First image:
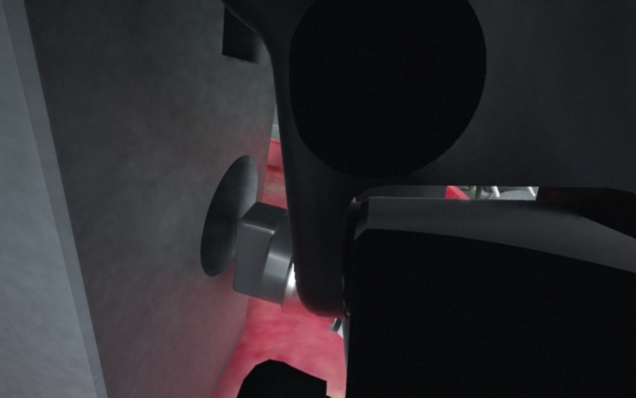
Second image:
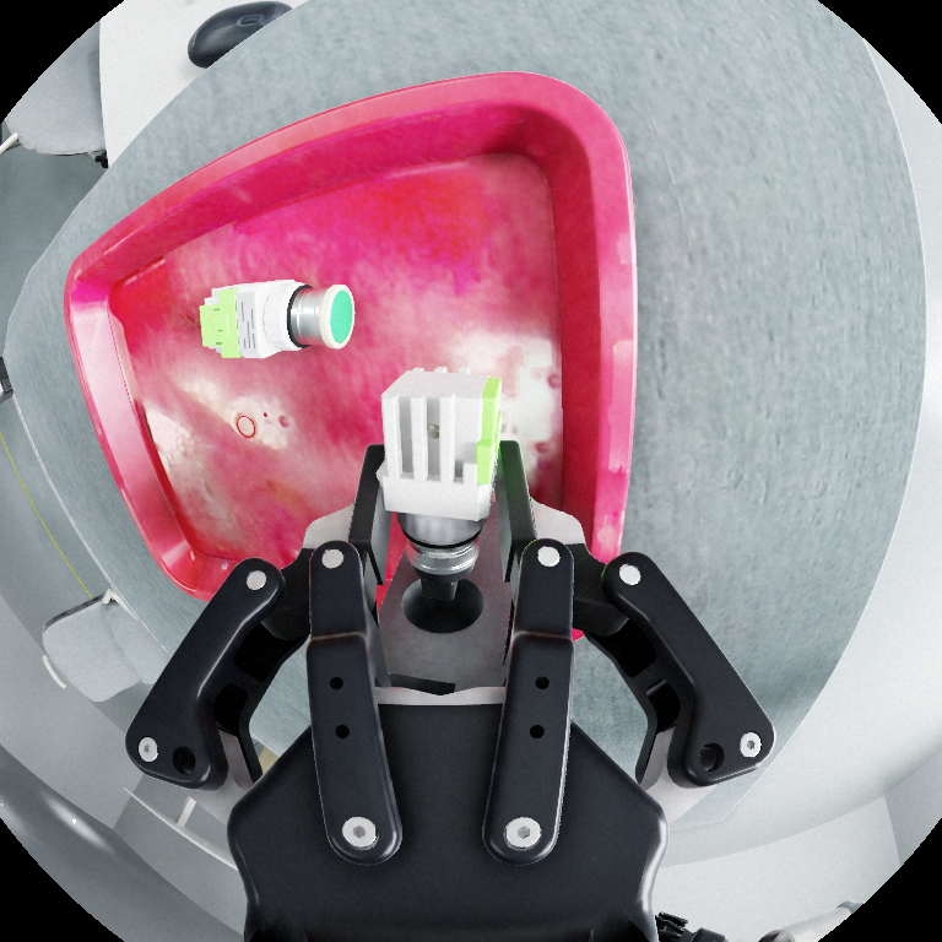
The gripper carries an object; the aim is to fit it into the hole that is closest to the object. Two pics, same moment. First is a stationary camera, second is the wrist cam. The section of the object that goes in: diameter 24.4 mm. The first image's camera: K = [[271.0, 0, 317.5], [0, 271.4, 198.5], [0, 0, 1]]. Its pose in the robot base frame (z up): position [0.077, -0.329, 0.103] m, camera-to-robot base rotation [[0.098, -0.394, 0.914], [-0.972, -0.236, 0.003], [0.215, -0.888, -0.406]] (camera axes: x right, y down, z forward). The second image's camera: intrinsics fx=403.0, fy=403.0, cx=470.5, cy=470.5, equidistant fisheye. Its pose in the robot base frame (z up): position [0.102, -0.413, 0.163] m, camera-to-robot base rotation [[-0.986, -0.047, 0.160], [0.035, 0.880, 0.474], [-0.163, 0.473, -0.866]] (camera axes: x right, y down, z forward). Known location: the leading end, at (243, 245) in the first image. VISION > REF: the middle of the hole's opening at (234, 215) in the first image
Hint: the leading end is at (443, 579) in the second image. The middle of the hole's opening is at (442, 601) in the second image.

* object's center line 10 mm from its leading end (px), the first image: (281, 256)
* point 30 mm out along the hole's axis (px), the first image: (361, 250)
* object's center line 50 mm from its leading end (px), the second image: (441, 453)
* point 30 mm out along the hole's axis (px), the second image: (440, 533)
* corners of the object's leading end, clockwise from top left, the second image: (434, 557), (463, 561), (453, 602), (421, 598)
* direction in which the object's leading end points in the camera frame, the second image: [-0.03, 0.87, 0.50]
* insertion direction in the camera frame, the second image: [-0.02, 0.88, 0.48]
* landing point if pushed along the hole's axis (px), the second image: (443, 583)
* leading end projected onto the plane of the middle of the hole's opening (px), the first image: (234, 242)

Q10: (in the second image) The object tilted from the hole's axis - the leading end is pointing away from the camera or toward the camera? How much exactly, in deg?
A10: away, 1 degree

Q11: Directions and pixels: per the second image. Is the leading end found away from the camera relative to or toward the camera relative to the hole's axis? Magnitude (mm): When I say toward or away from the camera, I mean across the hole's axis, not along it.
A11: away, 8.9 mm

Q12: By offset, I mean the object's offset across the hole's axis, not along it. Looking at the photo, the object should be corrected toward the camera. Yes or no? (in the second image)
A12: Yes

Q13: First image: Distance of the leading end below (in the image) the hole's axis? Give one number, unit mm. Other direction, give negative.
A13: 6.2

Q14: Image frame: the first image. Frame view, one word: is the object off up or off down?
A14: down

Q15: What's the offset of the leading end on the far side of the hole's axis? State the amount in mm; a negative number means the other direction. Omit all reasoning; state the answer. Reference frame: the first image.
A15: 6.4
